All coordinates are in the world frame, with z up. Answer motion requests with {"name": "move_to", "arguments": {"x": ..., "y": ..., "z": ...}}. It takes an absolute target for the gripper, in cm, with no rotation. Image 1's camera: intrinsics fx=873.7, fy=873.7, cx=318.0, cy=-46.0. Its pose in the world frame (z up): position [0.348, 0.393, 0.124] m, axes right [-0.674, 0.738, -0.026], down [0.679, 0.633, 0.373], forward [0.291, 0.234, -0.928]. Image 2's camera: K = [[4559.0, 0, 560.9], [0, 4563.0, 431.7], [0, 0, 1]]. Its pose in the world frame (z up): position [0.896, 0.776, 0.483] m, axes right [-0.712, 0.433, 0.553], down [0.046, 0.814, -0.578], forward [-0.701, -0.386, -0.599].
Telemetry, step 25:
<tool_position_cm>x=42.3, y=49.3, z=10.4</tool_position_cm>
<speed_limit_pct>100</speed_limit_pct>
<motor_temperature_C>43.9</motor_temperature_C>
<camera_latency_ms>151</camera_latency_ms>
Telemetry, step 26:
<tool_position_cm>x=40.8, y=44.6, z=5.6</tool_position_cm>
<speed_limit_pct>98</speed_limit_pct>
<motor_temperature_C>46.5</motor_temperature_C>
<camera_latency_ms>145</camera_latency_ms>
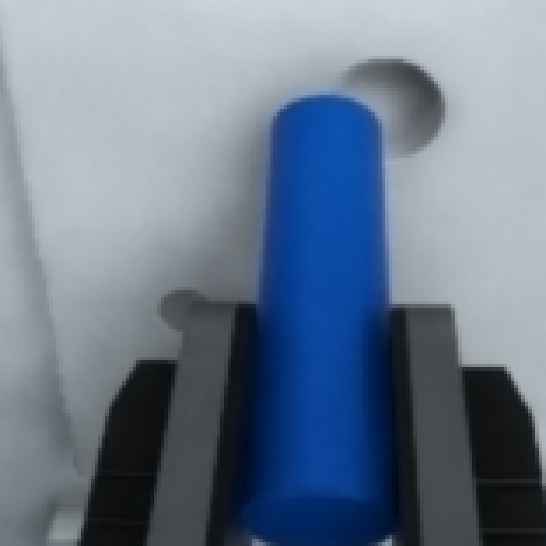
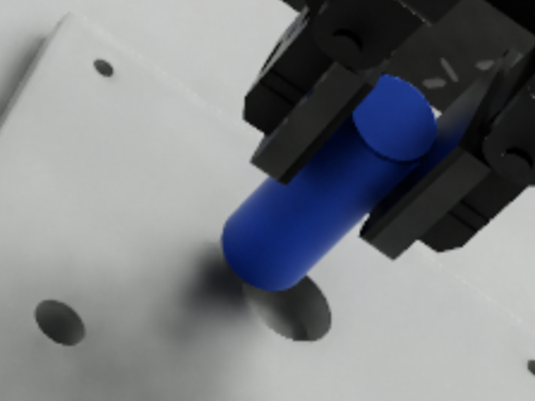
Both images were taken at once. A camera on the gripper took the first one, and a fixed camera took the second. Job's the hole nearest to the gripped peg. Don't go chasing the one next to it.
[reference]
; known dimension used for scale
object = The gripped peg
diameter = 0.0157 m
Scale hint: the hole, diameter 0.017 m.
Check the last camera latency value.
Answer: 145 ms
